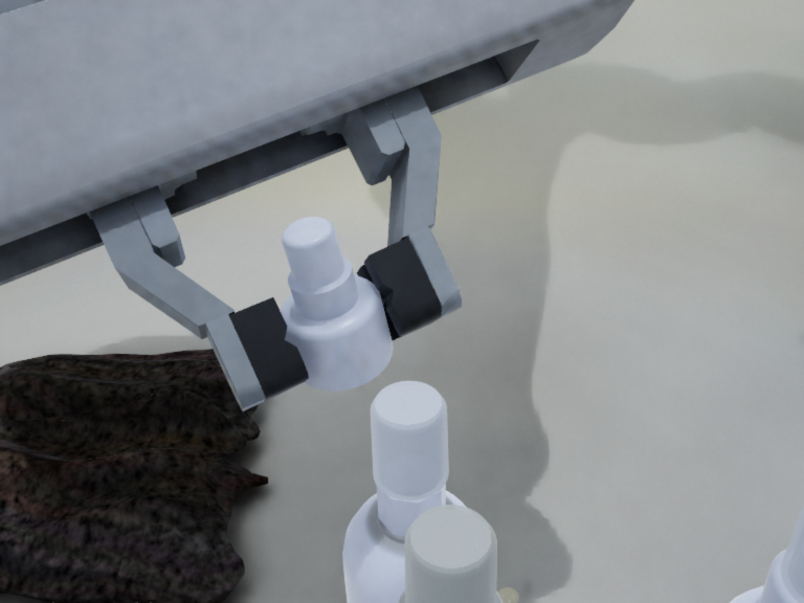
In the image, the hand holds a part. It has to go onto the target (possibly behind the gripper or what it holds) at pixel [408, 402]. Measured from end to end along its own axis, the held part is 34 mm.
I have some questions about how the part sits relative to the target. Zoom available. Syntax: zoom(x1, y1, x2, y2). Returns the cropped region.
zoom(190, 60, 560, 430)
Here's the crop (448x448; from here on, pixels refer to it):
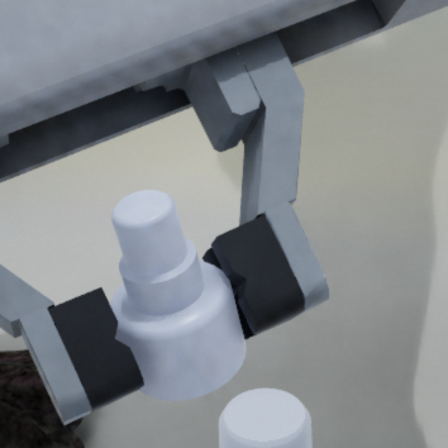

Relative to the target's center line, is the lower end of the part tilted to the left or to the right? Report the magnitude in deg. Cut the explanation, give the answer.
Right, 8.5°

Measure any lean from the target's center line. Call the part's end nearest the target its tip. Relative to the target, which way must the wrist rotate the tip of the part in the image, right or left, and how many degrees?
Left, 8.5 degrees

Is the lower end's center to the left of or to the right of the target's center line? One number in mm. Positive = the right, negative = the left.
-14

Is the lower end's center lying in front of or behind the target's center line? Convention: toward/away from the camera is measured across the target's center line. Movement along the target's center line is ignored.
Behind

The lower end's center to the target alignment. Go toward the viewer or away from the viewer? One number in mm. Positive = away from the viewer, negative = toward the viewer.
-3

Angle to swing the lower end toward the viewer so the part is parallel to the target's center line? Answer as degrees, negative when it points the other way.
5.3
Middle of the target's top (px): (264, 413)
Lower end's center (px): (187, 357)
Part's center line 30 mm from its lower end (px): (147, 225)
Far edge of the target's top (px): (261, 386)
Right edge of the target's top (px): (308, 410)
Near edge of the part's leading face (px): (188, 399)
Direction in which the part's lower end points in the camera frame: [0.17, 0.76, 0.63]
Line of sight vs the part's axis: 48.7°
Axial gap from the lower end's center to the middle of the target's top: 12 mm
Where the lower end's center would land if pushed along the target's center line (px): (191, 409)
